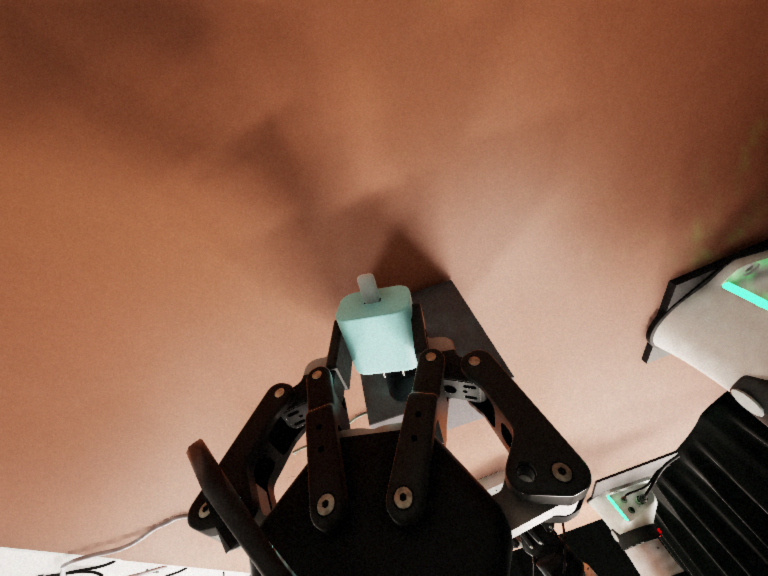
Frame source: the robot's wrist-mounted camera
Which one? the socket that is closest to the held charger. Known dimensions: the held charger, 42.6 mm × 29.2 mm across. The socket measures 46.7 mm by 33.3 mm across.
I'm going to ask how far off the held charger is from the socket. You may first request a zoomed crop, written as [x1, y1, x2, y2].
[220, 190, 480, 450]
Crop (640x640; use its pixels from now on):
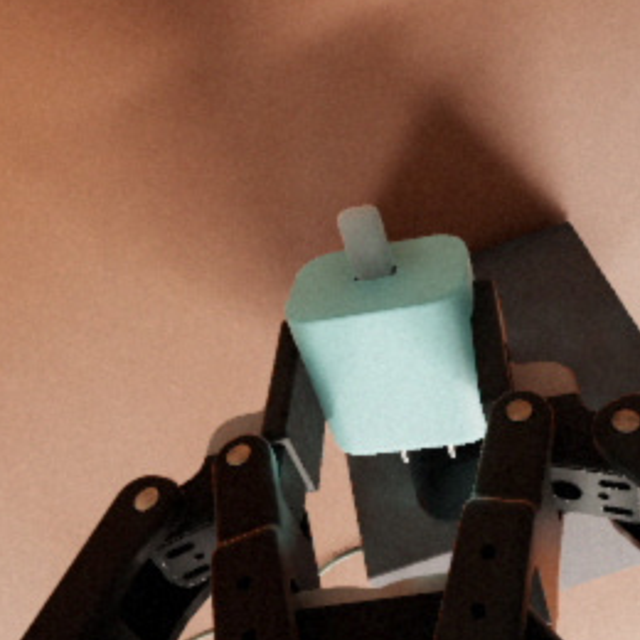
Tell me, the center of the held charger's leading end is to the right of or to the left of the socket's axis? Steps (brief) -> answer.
Leading end at (430, 452), socket at (488, 452)
Gap along the axis ≈ 17.0 mm
Pushed straight in, it lands at (442, 484)
Its miss has a component of 53.5 px left
Scale that way ≈ 3.5 px/mm
Offset = 53.5 / 3.5 = 15.3 mm
=> Left
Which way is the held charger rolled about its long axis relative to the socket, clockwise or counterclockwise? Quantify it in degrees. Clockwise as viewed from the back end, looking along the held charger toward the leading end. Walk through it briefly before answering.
Across its leading end, its midline runs from (404, 454) to (456, 449)
Matched to the socket, that would run from (404, 459) to (455, 444)
So it's rolled about 15° clockwise
=> 15° clockwise
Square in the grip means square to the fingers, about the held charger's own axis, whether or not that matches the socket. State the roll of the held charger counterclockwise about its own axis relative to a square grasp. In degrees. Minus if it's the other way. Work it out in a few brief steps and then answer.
Across its leading end, its midline runs from (404, 454) to (456, 449)
Square in the fingers, that would run from (404, 456) to (456, 447)
So it's rolled about 3° clockwise
=> -3
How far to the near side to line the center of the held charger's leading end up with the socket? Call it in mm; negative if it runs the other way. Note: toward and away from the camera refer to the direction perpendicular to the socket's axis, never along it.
-5.0
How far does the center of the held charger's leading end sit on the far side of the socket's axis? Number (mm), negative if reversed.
-5.0
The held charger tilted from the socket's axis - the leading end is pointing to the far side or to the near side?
Near side
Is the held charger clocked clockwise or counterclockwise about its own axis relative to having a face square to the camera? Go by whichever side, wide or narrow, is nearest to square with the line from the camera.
Clockwise
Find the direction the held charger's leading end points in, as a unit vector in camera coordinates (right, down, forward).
[0.24, 0.85, 0.47]
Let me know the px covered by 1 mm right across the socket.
3.5
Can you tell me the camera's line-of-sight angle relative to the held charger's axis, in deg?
46
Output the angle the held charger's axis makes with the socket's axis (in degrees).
12
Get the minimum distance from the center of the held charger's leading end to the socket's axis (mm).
16.1
